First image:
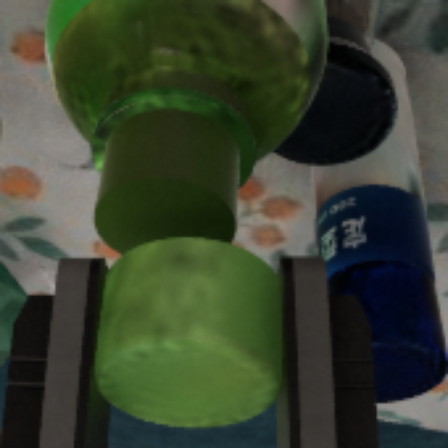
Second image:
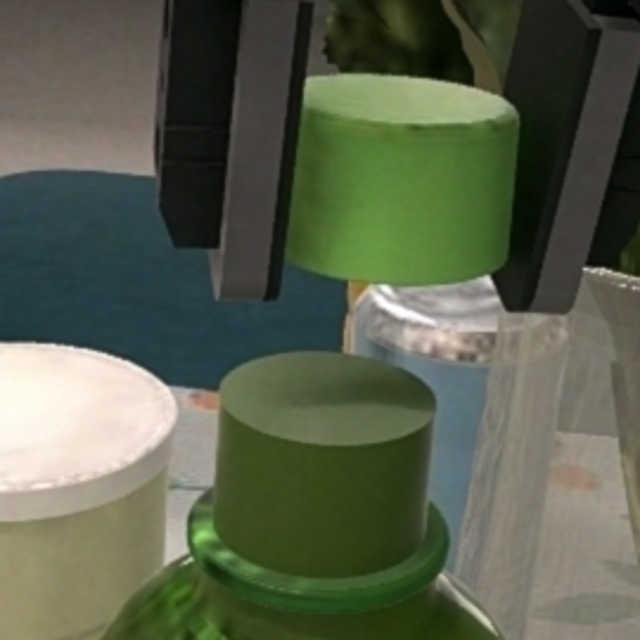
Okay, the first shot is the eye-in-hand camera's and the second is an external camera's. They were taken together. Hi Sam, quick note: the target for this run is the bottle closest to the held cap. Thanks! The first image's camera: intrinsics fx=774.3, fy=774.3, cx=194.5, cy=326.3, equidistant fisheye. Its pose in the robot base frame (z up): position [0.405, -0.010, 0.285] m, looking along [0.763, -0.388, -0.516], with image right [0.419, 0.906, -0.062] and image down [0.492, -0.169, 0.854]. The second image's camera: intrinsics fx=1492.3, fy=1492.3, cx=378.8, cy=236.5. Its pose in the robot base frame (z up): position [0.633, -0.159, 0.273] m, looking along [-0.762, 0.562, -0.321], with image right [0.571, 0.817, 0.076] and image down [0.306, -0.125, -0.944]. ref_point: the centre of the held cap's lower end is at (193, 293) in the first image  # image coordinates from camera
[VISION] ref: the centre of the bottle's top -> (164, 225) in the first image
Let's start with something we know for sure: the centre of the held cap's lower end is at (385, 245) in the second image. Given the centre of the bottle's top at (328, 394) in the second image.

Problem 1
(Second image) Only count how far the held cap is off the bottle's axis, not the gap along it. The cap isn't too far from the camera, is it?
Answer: Yes, it is.
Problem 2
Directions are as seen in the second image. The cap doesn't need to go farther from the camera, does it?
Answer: No, it doesn't.
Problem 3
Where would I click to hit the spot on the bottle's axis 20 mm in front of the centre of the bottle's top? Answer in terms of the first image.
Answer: (154, 319)
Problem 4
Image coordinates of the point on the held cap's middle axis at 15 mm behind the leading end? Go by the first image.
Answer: (187, 373)
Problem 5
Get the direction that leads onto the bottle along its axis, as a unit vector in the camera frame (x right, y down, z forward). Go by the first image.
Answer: [0.06, -0.85, 0.52]
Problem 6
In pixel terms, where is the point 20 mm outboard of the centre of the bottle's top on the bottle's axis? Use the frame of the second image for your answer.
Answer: (339, 236)
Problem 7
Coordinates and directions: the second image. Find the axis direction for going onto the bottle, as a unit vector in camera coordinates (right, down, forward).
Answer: [-0.08, 0.94, 0.32]
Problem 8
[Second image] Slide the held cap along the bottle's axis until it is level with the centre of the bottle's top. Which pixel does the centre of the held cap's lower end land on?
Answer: (374, 378)
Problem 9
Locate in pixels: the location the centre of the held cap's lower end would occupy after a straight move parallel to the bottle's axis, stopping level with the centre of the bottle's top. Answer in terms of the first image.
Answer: (200, 211)
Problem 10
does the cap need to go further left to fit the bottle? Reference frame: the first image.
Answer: yes
